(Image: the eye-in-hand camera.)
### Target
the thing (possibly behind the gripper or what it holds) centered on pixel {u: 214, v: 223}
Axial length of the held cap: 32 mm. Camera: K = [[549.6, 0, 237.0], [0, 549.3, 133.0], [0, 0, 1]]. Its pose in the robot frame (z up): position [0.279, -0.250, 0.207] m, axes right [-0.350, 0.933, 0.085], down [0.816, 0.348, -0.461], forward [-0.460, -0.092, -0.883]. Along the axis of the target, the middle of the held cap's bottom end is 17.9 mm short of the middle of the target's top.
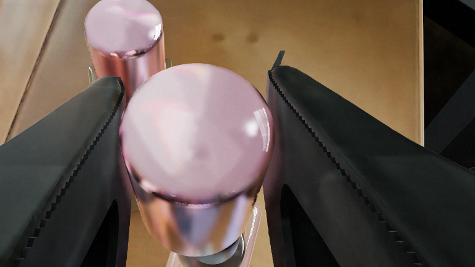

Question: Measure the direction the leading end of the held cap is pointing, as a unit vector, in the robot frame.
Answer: [-0.06, -0.01, -1.00]
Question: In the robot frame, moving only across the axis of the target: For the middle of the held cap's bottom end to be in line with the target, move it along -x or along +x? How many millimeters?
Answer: 3.3 mm -x
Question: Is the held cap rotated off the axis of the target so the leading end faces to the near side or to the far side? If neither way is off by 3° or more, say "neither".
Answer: far side
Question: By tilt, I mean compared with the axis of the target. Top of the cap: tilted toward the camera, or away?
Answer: Toward
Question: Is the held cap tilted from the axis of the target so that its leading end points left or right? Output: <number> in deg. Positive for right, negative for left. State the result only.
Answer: 0.4
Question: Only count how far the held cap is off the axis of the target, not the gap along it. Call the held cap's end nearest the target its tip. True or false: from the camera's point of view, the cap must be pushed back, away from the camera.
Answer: True
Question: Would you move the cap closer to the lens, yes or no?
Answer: No
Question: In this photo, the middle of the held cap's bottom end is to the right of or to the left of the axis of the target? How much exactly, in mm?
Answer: 3.7 mm left
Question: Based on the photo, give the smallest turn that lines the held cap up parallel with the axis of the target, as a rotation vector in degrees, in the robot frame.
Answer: [1, -4, 0]
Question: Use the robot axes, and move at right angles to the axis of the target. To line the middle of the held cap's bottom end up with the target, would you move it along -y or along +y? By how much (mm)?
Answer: 2.9 mm +y
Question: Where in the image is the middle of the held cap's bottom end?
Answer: (196, 200)
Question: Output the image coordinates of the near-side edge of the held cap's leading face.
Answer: (190, 256)
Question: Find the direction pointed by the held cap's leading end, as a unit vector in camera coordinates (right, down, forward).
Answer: [-0.07, 0.41, 0.91]
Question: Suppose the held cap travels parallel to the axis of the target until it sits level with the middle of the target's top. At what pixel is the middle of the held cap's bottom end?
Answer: (194, 232)
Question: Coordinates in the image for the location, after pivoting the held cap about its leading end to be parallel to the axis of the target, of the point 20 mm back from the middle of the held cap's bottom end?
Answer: (199, 149)
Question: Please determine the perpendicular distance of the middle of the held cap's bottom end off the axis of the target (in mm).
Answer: 4.4
